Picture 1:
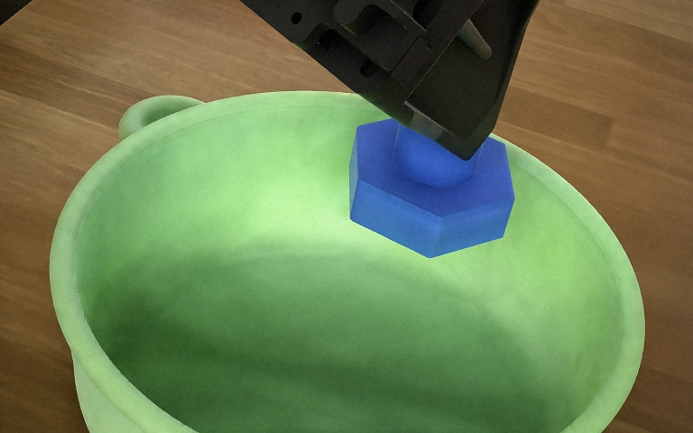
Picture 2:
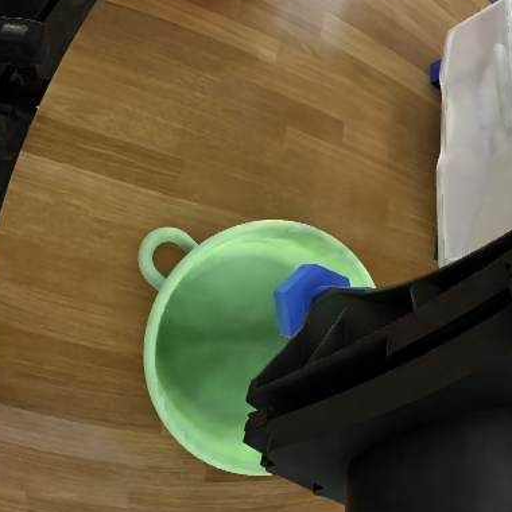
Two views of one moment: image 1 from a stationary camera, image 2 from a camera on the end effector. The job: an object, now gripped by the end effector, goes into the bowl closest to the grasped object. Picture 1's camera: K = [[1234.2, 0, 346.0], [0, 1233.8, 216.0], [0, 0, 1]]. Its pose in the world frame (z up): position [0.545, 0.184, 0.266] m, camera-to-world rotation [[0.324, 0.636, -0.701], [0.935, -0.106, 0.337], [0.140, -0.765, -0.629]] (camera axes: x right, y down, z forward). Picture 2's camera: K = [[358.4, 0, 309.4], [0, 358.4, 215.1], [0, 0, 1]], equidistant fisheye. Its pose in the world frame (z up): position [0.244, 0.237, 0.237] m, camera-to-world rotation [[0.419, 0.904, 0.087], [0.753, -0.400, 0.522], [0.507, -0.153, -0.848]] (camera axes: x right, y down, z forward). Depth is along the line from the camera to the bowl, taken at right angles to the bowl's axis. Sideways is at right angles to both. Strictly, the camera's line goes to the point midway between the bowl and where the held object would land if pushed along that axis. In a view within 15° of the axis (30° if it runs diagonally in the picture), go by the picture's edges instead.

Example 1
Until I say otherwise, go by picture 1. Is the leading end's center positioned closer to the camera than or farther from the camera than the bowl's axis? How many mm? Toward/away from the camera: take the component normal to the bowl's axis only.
Farther, 28.5 mm
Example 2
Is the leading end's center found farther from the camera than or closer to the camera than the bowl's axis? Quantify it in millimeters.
Farther, 28.5 mm
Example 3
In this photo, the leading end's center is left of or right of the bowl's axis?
Right
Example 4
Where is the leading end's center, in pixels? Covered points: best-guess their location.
(424, 201)
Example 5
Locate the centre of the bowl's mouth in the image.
(352, 256)
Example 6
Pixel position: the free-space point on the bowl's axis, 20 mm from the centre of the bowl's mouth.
(363, 196)
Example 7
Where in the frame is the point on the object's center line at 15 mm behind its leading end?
(435, 159)
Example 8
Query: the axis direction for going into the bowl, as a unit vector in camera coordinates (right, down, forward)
[-0.14, 0.76, 0.63]
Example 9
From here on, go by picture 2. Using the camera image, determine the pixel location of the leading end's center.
(308, 305)
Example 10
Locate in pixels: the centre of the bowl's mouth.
(284, 356)
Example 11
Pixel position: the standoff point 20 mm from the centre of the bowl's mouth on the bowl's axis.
(301, 363)
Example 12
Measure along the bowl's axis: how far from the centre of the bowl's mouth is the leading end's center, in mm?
0.7 mm
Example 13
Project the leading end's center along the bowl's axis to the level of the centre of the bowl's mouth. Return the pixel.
(308, 305)
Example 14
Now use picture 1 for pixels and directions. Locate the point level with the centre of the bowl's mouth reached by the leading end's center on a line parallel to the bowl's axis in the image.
(423, 203)
